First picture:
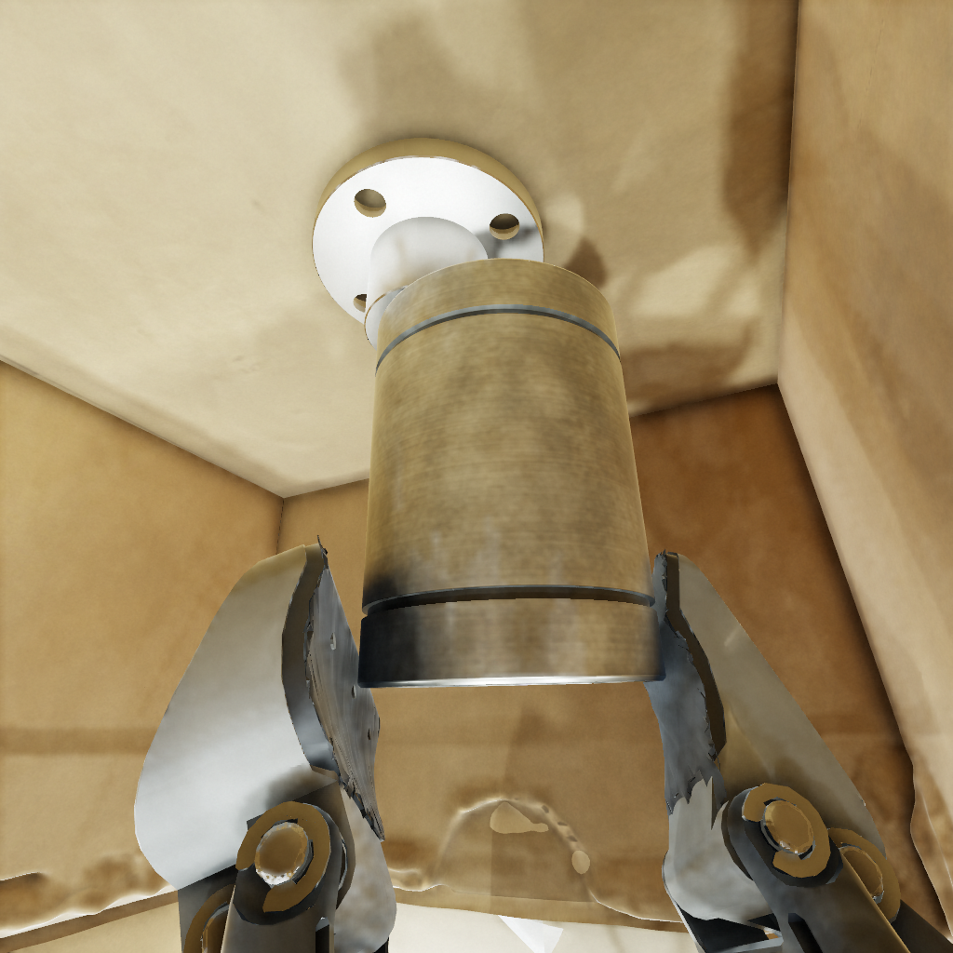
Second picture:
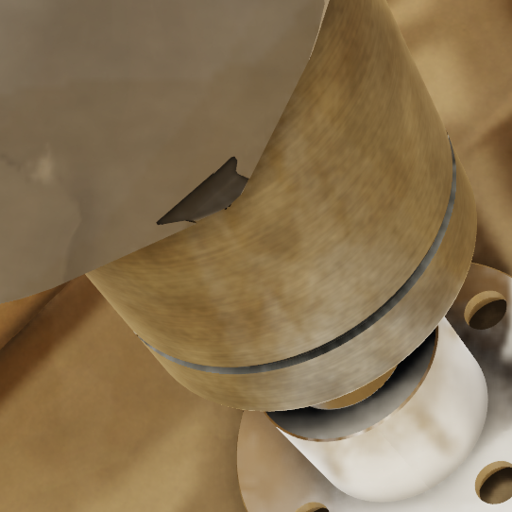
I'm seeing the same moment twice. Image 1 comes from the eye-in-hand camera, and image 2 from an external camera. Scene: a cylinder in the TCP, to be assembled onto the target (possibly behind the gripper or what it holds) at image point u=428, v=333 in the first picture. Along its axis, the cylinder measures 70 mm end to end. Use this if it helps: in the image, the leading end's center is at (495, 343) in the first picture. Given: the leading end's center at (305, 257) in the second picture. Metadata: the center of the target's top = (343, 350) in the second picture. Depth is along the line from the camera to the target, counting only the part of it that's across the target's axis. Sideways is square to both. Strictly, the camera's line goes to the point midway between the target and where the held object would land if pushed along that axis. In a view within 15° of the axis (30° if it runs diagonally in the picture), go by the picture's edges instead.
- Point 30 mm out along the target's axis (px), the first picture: (425, 449)
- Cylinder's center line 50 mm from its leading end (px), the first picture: (505, 568)
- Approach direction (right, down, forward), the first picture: [-0.02, -0.90, 0.44]
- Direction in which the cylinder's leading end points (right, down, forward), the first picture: [-0.02, -0.93, 0.37]
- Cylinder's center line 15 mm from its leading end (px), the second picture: (265, 194)
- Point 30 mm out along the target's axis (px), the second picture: (244, 232)
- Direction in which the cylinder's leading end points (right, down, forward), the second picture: [0.35, 0.48, 0.80]
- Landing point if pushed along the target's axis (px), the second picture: (317, 271)
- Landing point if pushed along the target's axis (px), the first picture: (495, 329)
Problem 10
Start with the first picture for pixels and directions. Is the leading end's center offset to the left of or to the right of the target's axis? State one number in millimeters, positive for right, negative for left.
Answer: 15
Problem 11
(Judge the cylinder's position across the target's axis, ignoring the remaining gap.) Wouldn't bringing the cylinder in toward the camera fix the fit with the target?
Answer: No
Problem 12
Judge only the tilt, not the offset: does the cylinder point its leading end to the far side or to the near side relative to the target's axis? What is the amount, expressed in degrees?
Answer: Near side, 4.5°
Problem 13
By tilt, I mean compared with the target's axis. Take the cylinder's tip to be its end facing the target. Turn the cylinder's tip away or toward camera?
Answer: away
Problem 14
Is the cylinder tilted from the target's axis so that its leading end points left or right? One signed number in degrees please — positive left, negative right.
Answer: 0.2
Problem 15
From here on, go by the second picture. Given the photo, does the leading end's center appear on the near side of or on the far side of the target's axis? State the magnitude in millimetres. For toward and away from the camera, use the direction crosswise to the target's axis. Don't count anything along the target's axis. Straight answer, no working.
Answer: Far side, 14 mm
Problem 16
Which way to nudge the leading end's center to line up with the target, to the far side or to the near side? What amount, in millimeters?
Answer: Near side, 14 mm
